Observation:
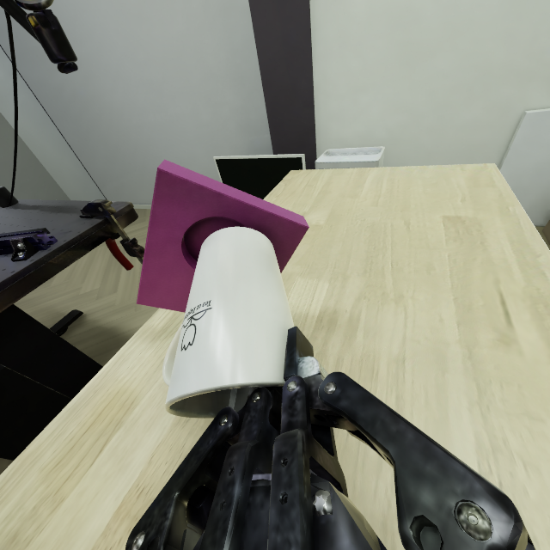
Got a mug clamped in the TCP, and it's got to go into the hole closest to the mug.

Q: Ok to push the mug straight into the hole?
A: Not yet. Tilt the mug's tail end 11.2° towards the camera, pivoting on its leading end. Shift the mug 17.4 mm left and 3.9 mm away from the camera. Then push it straight in.
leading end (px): (238, 253)
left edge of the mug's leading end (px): (202, 251)
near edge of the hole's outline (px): (220, 216)
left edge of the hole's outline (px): (181, 249)
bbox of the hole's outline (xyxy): [181, 216, 256, 278]
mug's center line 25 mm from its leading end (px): (238, 273)
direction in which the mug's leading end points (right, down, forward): [-0.10, -0.78, 0.62]
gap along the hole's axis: 9.5 mm
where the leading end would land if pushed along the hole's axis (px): (238, 248)
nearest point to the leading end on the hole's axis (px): (220, 256)
